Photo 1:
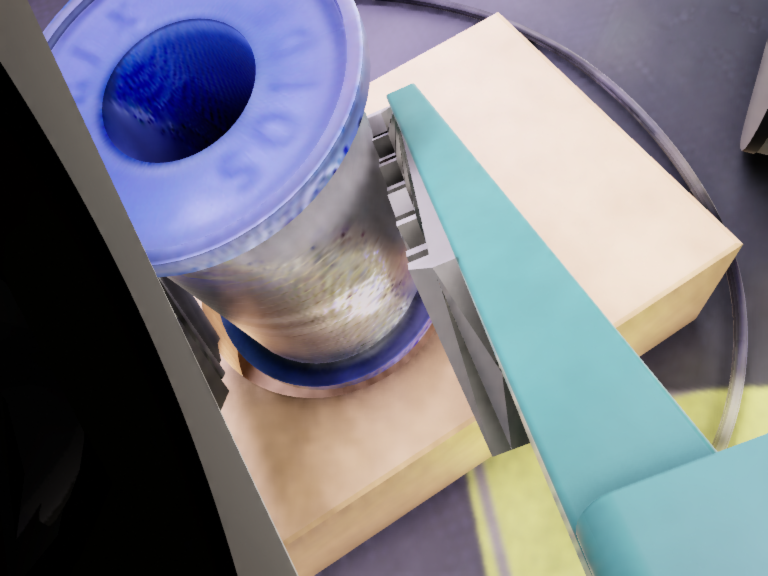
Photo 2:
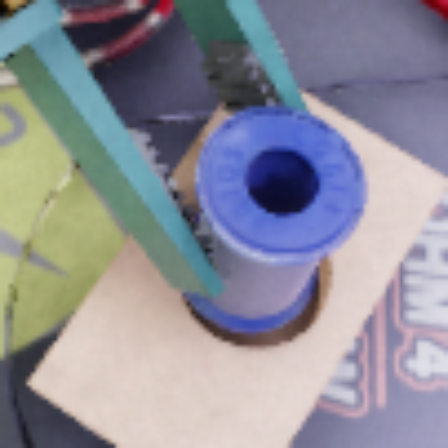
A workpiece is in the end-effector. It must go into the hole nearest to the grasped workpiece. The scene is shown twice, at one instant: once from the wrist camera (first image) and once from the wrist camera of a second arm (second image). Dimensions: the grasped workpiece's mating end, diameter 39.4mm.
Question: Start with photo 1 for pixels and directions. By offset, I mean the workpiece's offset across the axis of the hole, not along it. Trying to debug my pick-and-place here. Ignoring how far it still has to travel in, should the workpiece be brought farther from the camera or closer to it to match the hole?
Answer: Farther
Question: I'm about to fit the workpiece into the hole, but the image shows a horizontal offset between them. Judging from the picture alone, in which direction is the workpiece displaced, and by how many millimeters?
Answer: Right, 1.4 mm.
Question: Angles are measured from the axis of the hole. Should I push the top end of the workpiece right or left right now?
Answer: Right
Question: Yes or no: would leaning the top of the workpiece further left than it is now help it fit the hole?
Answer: no
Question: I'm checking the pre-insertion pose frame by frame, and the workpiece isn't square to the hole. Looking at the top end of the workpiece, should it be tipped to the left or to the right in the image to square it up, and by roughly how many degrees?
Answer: To the right, about 10°
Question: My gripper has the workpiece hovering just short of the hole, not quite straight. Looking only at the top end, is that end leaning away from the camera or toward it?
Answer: Toward the camera.
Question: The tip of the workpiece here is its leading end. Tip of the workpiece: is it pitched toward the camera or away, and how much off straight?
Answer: Away, 3°
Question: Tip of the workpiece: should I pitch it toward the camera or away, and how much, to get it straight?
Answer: Toward, 3°
